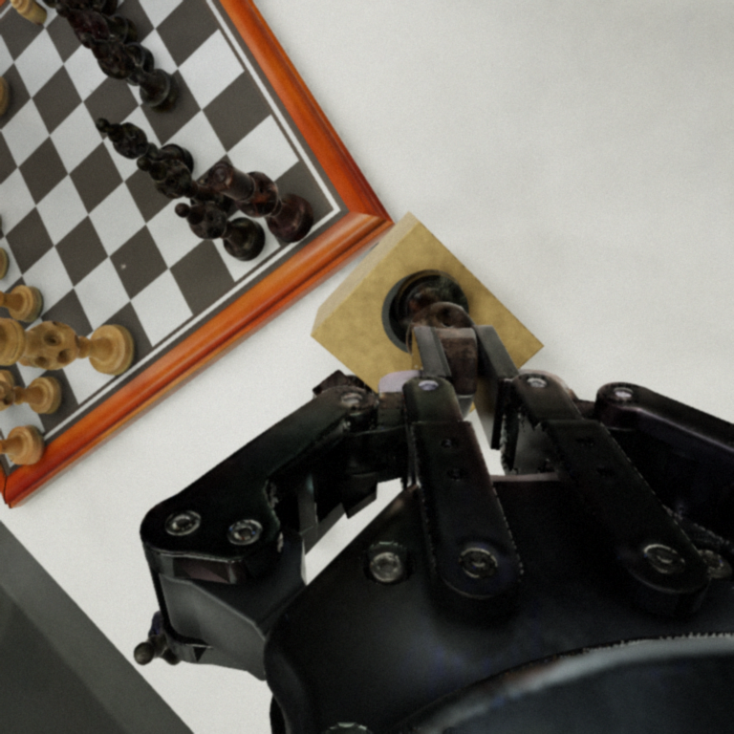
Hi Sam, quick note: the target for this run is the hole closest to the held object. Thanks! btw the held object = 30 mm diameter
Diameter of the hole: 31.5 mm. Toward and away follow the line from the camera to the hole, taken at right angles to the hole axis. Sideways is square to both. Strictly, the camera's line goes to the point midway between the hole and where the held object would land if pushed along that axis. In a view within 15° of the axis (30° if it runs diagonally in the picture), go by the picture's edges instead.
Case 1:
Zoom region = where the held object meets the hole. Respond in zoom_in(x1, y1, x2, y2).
zoom_in(350, 250, 550, 450)
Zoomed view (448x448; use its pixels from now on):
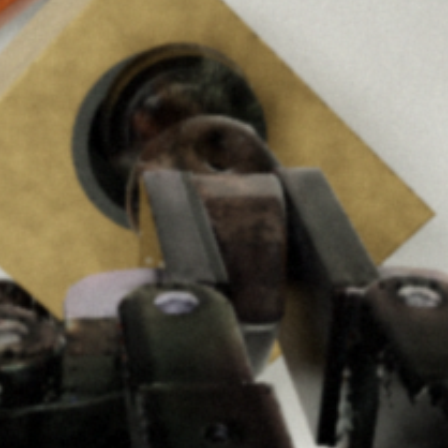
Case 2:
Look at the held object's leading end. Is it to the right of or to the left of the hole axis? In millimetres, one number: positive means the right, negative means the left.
4
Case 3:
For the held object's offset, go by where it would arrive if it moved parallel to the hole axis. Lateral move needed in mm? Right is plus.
-4 mm
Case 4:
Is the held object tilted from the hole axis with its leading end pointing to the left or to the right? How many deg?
Left, 0.4 deg
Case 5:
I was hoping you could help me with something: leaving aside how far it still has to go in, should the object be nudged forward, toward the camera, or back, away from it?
back
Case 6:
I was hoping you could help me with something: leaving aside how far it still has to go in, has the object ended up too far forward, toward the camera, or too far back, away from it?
forward
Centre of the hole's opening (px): [169, 144]
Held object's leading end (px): [178, 119]
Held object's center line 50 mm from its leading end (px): [220, 199]
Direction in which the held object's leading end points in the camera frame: [-0.02, -0.35, 0.94]
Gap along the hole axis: 1 mm
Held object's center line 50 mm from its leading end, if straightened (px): [217, 199]
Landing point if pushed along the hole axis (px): [178, 118]
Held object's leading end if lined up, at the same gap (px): [169, 145]
